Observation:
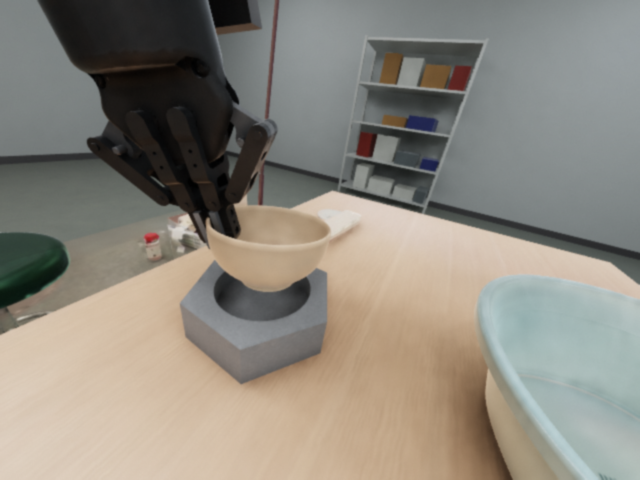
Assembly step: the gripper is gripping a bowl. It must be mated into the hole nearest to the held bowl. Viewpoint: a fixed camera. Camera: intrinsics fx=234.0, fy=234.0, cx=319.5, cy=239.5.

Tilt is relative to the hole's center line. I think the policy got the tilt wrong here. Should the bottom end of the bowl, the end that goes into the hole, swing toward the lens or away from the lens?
away
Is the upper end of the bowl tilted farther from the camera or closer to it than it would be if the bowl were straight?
farther
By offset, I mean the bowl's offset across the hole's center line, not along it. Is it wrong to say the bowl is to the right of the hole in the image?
No
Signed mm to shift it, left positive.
3 mm
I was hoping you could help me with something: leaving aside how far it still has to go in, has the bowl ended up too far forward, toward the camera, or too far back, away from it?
back
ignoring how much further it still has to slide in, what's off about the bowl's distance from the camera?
it's too far
